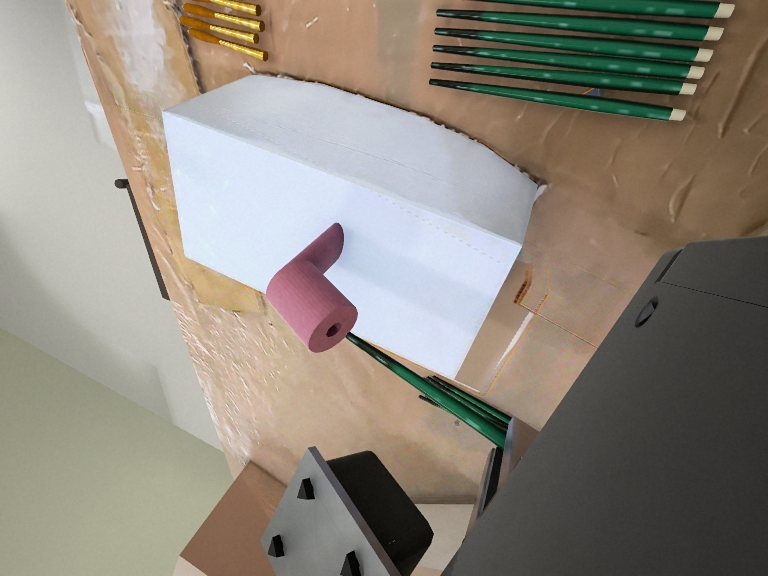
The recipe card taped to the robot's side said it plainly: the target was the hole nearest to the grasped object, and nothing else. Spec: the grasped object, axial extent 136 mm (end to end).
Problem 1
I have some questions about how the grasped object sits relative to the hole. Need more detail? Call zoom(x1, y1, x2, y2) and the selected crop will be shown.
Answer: zoom(290, 290, 400, 400)
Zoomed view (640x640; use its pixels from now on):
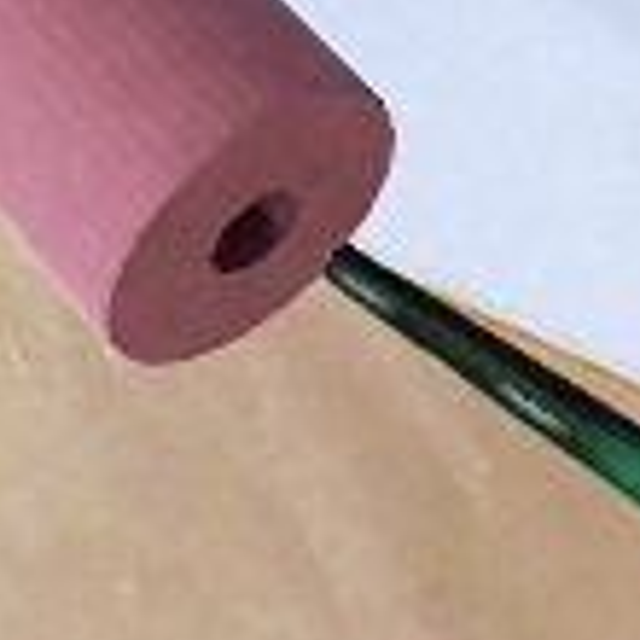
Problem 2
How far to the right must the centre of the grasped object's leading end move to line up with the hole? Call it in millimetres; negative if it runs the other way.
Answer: -3
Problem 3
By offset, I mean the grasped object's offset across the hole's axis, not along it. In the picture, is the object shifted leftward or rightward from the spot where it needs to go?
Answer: It's shifted rightward.
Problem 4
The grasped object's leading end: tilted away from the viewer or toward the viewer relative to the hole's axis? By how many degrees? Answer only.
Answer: Toward, 6°
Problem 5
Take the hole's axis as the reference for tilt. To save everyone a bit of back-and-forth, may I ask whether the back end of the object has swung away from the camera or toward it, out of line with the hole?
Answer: Away
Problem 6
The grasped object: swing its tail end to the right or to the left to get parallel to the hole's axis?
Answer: Left
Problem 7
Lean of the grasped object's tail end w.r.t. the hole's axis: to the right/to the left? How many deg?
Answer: Right, 12°
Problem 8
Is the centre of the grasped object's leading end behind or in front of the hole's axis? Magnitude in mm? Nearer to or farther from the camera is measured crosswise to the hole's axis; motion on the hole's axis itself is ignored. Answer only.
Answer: In front, 3 mm
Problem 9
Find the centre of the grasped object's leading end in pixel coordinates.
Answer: [326, 255]
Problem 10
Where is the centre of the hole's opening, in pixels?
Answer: [256, 231]
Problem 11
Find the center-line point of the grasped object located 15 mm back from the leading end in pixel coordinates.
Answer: [483, 361]
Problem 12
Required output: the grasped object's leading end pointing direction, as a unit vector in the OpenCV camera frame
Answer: [-0.82, -0.49, 0.30]
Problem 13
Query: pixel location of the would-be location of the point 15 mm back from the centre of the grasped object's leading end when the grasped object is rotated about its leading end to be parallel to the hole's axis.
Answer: [451, 388]
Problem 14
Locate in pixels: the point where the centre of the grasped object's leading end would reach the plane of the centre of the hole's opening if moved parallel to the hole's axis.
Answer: [271, 195]
